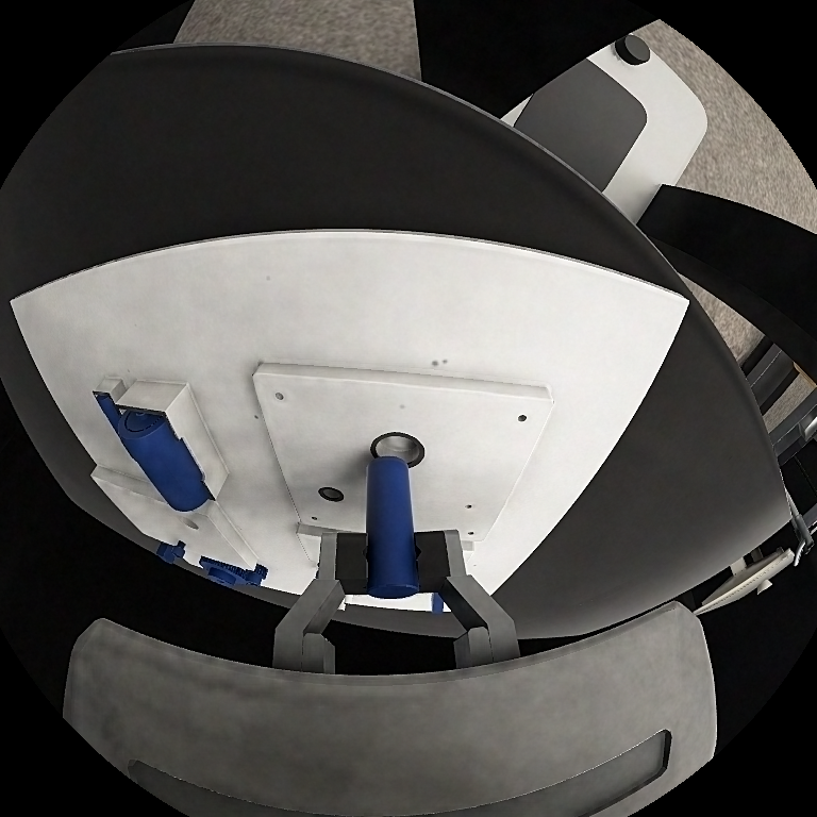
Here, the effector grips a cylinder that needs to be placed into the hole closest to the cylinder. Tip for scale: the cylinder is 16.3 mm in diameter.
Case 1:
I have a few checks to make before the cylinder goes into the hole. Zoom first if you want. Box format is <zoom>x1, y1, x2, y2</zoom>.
<zoom>290, 390, 540, 640</zoom>
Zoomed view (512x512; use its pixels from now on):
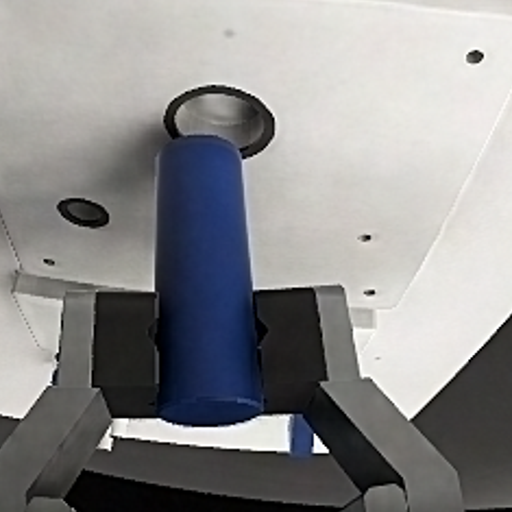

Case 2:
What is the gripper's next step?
Tilt the cylinder's rear end 7° to the left, pivoting on its leading end. Move the cylinder 3.1 mm to the right and 2.2 mm toward the viewer. Then slide it straight in.

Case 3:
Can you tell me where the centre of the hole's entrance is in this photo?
(219, 125)

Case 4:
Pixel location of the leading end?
(198, 159)

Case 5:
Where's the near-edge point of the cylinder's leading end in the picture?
(201, 131)

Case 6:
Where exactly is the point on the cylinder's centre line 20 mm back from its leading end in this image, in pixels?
(202, 249)

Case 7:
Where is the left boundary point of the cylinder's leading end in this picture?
(156, 158)

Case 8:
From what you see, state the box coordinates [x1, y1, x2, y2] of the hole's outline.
[174, 93, 263, 154]

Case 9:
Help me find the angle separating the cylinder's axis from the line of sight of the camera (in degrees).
52°

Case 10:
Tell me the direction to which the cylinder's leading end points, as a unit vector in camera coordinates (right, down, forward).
[-0.07, -0.66, 0.75]

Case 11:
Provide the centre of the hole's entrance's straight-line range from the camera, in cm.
12.9 cm

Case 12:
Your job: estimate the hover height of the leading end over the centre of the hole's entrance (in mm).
7.3 mm

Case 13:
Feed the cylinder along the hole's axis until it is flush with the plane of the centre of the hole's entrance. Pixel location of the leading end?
(202, 130)

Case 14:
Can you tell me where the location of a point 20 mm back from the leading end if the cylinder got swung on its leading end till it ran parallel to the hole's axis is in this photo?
(187, 248)

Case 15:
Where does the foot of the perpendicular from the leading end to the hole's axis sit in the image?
(215, 154)
